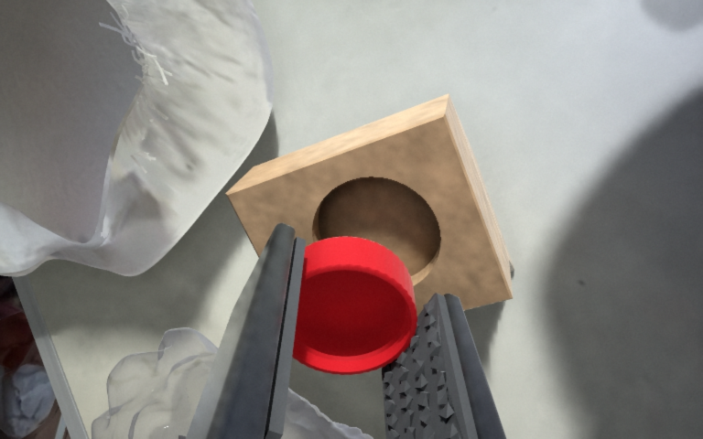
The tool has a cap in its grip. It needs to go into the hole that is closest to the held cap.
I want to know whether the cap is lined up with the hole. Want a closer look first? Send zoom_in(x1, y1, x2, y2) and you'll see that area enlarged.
zoom_in(190, 79, 550, 439)
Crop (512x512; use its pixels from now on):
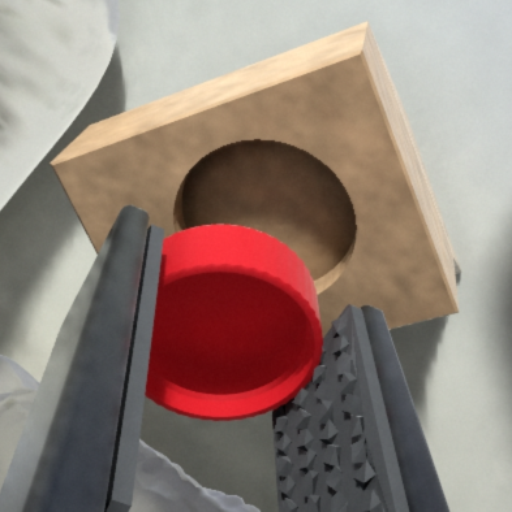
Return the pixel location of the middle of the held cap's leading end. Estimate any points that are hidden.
[220, 300]
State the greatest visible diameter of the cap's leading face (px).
191 px
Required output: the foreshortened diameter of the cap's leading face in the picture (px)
151 px
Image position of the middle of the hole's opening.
[263, 226]
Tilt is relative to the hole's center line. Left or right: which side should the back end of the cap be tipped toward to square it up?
Left
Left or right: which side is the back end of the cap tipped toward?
Right
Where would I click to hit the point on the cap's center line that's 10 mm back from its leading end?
[220, 341]
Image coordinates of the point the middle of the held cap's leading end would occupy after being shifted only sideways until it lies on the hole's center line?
[232, 312]
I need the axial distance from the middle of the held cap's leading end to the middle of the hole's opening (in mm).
31.7 mm
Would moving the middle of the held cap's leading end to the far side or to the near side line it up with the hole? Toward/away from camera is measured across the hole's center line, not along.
Far side
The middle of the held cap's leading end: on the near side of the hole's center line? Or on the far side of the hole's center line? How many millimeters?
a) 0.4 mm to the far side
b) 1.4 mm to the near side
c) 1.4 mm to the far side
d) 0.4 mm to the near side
b
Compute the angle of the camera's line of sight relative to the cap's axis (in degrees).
38 deg
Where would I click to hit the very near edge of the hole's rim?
[293, 145]
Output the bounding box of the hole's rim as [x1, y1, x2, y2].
[173, 139, 356, 306]
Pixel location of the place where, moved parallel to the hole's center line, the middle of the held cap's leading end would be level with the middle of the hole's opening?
[253, 216]
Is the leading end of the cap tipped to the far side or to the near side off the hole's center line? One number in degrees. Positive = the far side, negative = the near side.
-3
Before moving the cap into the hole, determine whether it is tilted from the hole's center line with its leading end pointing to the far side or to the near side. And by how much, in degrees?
Near side, 3 deg
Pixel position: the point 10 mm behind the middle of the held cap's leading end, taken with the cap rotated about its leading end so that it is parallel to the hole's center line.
[207, 335]
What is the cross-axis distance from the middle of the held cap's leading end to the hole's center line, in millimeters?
2.7 mm
